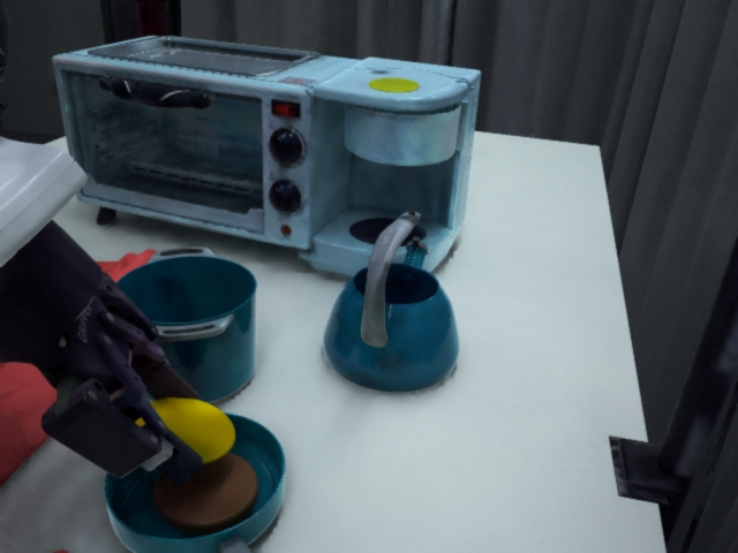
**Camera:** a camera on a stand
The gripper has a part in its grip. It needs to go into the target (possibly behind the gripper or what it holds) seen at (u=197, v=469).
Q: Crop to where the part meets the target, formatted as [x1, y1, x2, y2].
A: [110, 163, 500, 553]
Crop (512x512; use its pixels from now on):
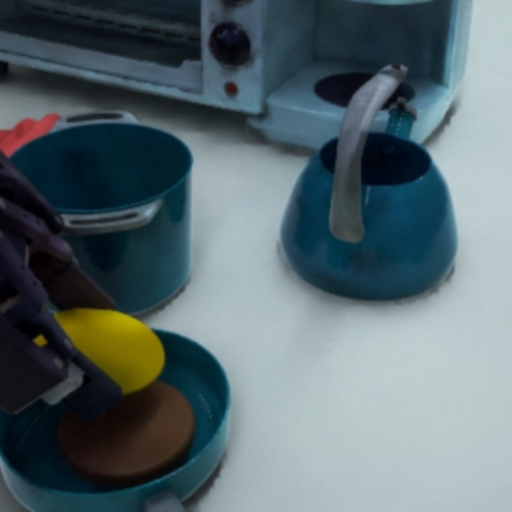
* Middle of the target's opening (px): (115, 402)
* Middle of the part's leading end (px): (97, 351)
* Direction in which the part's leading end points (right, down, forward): [-0.29, 0.88, 0.38]
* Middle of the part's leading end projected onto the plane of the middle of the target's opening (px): (100, 379)
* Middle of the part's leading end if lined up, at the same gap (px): (112, 374)
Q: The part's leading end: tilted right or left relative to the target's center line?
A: Left
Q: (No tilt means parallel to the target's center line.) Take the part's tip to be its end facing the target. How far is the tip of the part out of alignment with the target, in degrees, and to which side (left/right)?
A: 15 degrees, left
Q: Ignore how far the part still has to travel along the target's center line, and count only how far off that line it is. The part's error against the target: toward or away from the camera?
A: Away
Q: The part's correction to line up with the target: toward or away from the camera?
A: Toward
